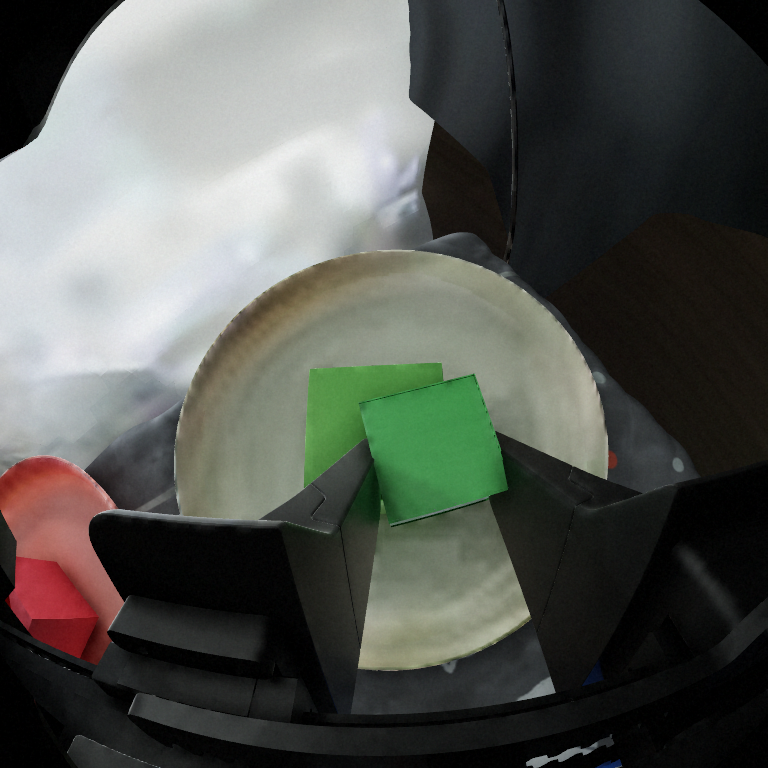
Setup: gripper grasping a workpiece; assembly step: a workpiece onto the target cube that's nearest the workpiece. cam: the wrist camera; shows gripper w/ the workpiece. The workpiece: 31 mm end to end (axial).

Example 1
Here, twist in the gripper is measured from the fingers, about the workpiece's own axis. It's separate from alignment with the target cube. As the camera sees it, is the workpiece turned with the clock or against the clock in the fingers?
against
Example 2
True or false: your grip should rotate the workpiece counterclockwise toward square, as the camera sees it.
False
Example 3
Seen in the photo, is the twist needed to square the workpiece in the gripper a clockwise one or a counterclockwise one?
It's a clockwise twist.
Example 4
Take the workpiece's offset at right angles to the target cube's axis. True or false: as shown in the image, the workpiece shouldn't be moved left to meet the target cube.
False
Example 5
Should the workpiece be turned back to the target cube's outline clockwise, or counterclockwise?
clockwise
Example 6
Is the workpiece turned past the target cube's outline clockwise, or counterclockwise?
counterclockwise
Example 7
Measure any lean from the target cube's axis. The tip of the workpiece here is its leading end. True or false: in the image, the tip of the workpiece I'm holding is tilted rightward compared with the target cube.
False
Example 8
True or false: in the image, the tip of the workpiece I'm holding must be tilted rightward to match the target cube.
True
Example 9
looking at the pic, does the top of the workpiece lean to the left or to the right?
right
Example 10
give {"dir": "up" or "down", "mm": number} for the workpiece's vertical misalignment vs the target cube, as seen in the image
{"dir": "down", "mm": 15}
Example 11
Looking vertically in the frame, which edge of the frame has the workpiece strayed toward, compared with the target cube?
The bottom edge
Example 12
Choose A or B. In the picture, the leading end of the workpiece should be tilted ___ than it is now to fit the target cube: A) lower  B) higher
A
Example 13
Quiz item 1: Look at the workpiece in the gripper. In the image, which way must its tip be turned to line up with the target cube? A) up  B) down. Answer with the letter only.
B
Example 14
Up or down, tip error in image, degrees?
Up 2°
